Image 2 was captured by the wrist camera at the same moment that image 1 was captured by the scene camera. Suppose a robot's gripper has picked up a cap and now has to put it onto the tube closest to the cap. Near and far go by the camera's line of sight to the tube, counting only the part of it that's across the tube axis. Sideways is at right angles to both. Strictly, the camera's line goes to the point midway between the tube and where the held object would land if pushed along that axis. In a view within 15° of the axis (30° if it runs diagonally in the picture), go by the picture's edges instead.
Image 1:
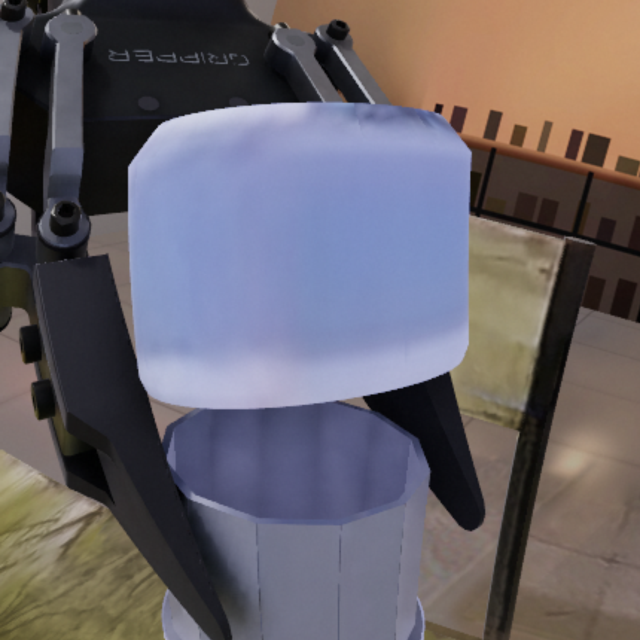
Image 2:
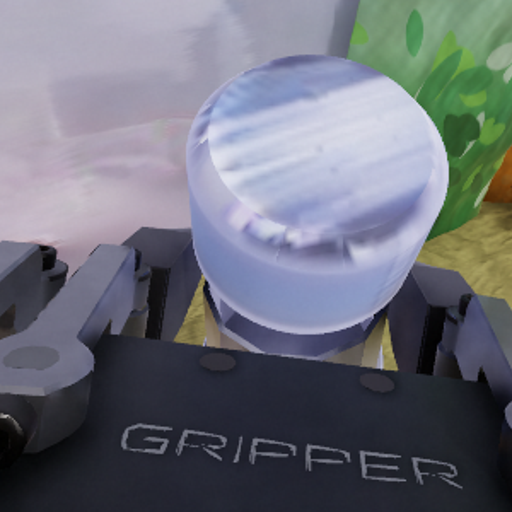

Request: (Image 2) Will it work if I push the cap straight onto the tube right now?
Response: Not yet. Tilt the cap's back end 3.6 degrees left and 13.1 degrees to the far side, pivoting on its lower end. Shift the cap 0.7 mm left and 2.1 mm to the near side. Then slide it straight on.
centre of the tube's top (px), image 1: (294, 449)
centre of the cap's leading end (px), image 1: (304, 363)
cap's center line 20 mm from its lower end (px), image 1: (298, 226)
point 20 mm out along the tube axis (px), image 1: (304, 327)
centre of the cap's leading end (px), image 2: (305, 226)
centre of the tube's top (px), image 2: (298, 276)
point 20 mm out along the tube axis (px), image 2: (302, 219)
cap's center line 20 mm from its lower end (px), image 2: (315, 178)
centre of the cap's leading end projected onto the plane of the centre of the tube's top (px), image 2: (302, 269)
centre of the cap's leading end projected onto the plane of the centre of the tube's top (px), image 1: (297, 455)
